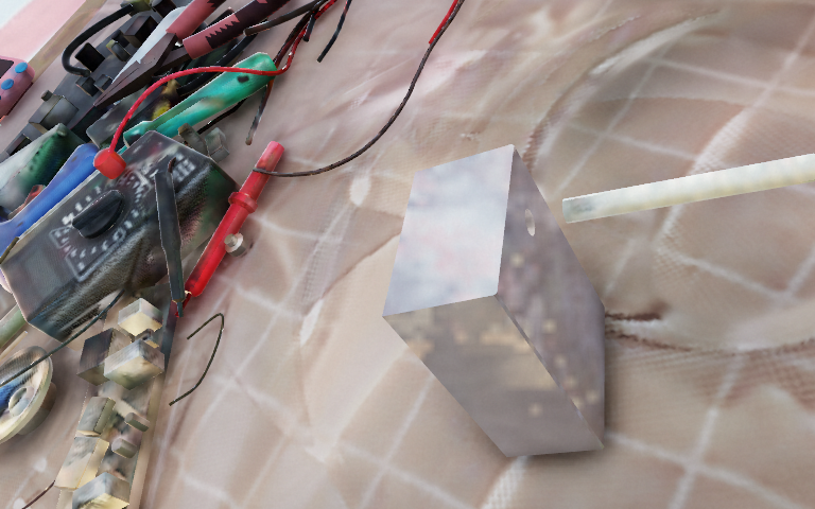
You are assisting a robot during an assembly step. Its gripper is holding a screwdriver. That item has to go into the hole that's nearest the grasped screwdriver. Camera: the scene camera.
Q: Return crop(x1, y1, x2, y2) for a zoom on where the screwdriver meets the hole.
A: crop(480, 120, 680, 320)
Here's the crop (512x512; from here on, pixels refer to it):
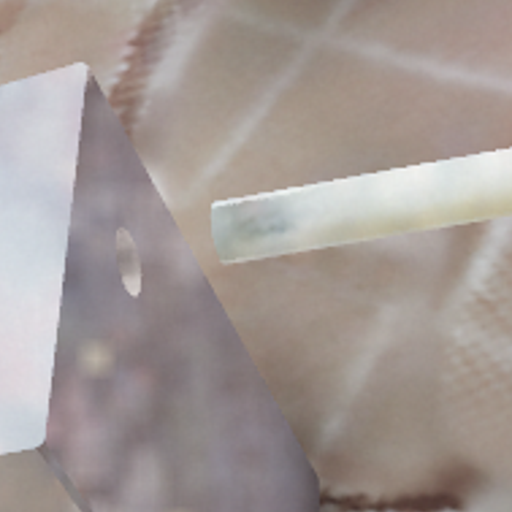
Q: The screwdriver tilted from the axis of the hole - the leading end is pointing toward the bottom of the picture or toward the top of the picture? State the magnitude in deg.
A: up, 2 degrees
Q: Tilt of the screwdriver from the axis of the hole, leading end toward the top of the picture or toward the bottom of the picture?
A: up
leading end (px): (217, 234)
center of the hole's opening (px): (128, 261)
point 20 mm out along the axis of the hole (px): (322, 215)
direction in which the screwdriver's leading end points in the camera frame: [-0.91, 0.18, 0.38]
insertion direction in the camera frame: [-0.86, 0.20, 0.47]
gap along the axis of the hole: 10 mm
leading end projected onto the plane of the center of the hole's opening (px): (127, 255)
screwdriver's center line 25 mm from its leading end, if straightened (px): (475, 173)
